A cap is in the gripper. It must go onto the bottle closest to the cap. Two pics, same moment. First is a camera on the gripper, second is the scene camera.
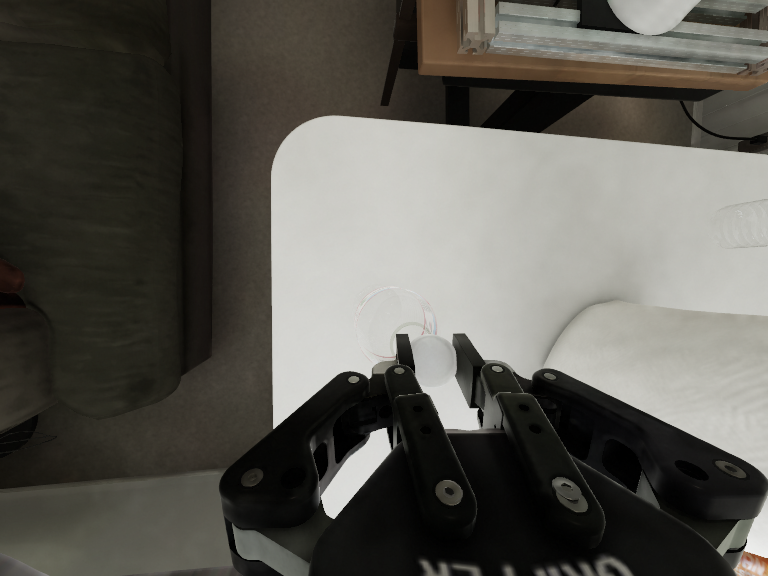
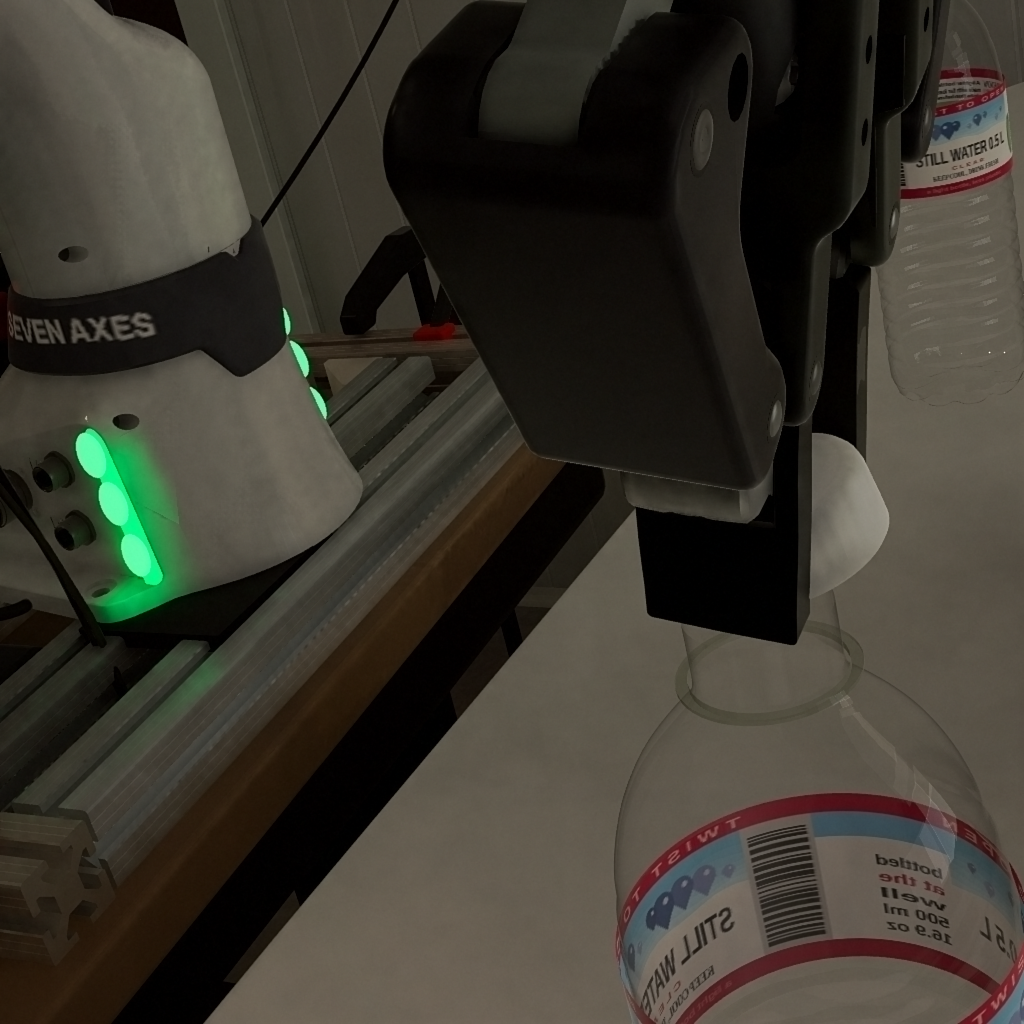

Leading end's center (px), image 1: (429, 359)
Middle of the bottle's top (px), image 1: (416, 348)
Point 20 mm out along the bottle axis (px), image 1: (426, 358)
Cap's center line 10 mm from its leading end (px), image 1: (432, 361)
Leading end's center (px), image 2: (795, 550)
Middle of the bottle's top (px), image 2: (756, 607)
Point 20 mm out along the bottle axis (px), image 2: (733, 483)
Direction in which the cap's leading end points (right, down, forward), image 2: [0.43, 0.80, 0.42]
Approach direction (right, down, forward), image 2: [0.22, 0.88, 0.42]
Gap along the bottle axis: 6 mm
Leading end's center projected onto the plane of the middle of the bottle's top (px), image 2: (801, 586)
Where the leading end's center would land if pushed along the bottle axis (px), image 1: (426, 356)
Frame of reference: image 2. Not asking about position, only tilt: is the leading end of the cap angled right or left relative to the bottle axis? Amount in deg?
13° right
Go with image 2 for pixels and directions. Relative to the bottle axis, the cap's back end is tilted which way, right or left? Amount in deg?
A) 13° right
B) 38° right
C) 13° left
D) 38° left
C
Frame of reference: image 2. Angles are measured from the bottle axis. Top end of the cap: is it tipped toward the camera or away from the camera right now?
toward
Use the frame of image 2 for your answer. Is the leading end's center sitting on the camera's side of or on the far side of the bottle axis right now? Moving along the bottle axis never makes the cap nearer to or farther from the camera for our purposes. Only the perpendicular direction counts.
Far side
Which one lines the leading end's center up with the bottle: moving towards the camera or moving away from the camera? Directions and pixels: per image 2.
Towards
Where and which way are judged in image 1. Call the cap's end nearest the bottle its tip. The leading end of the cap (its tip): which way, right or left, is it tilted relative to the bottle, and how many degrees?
Right, 8°
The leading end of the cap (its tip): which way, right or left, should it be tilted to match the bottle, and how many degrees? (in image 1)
Left, 8°
